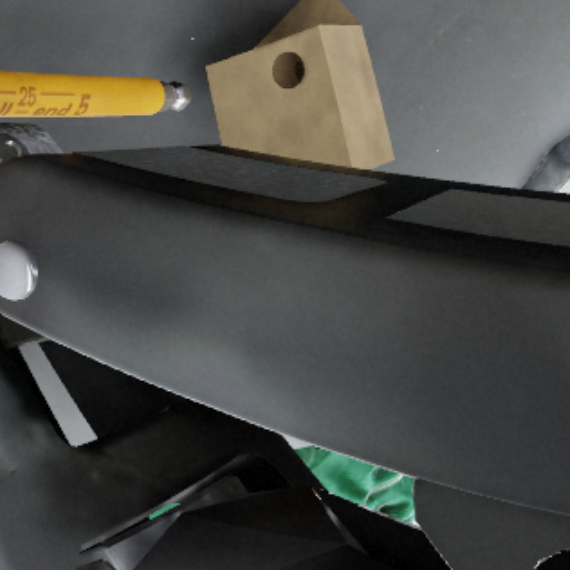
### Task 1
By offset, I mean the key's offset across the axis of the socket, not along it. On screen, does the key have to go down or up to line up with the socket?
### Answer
Up
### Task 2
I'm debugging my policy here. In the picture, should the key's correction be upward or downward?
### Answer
Upward
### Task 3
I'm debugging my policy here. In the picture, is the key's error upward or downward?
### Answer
Downward
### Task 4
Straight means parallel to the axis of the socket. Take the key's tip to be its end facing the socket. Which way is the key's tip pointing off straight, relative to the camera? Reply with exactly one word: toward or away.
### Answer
away
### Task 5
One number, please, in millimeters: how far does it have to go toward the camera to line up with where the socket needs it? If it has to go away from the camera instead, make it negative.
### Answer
+8.7 mm
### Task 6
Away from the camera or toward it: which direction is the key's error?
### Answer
Away from the camera.
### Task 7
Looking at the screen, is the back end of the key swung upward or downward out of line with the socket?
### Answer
upward
